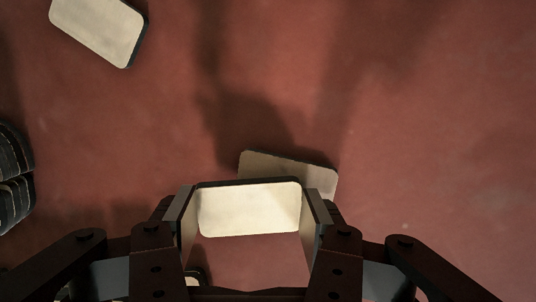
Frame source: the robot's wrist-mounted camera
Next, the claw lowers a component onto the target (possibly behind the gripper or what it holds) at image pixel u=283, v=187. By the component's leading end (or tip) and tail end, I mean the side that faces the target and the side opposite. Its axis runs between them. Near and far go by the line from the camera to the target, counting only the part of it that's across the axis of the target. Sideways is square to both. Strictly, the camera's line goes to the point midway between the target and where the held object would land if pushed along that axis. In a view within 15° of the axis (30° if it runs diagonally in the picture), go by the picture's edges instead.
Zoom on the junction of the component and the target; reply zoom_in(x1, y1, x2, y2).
zoom_in(110, 22, 390, 302)
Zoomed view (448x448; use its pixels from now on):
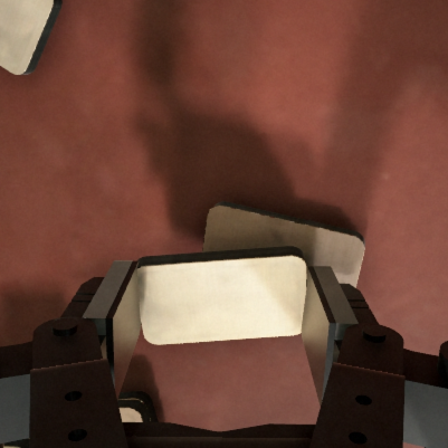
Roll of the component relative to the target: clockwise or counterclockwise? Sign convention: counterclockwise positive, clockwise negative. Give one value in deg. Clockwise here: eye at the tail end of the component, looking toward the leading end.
11.6
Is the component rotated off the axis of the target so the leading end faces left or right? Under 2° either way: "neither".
Left
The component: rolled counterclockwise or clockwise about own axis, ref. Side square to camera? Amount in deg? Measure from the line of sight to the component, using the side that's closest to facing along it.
Counterclockwise, 6.7°
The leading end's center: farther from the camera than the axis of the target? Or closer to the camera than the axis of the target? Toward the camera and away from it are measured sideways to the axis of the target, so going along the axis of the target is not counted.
Farther
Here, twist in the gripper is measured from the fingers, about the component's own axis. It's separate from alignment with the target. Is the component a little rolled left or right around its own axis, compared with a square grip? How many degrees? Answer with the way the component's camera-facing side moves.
Left, 6.9°
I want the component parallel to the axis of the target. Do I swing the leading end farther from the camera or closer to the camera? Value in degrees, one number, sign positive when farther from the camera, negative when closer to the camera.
5.6
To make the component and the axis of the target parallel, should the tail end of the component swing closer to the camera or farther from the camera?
Closer
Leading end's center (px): (222, 291)
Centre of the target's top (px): (277, 264)
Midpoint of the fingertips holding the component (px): (222, 301)
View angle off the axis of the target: 24.0°
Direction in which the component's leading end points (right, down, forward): [-0.03, -0.50, 0.87]
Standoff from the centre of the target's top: 11.5 mm
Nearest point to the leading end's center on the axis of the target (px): (270, 279)
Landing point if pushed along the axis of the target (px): (233, 276)
